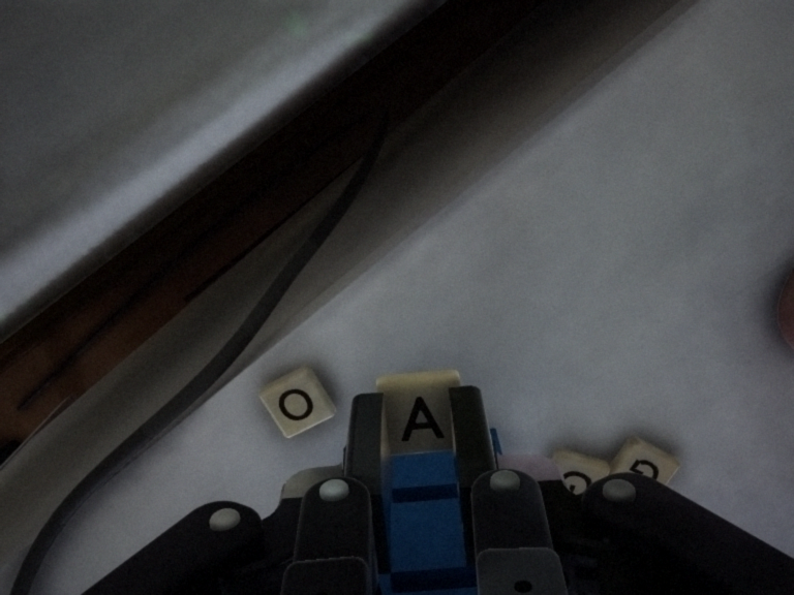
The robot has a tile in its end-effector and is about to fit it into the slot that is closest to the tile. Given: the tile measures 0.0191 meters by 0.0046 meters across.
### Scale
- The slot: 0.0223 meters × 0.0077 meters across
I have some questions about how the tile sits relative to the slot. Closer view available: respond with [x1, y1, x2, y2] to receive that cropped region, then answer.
[200, 245, 550, 595]
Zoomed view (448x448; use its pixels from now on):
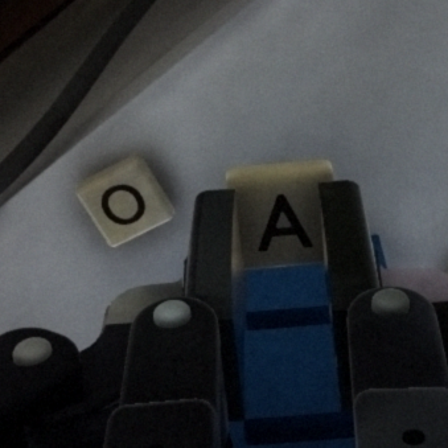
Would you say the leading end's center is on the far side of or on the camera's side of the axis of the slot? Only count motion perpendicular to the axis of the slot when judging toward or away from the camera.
Far side
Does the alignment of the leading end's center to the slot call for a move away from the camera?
No
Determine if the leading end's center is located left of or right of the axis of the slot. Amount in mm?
Right, 0.2 mm
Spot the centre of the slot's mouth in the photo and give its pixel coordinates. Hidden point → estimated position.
(301, 428)
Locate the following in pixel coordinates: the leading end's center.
(287, 262)
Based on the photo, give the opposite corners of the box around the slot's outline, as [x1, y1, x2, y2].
[243, 410, 361, 446]
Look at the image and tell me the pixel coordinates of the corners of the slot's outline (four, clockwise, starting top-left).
(243, 419), (357, 410), (361, 437), (243, 446)
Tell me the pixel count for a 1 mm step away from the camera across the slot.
3.5
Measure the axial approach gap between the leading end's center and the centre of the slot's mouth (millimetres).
33.6 mm
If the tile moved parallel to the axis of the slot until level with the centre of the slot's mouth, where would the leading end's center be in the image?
(301, 414)
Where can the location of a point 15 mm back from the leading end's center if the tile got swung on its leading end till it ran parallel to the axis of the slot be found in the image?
(280, 188)
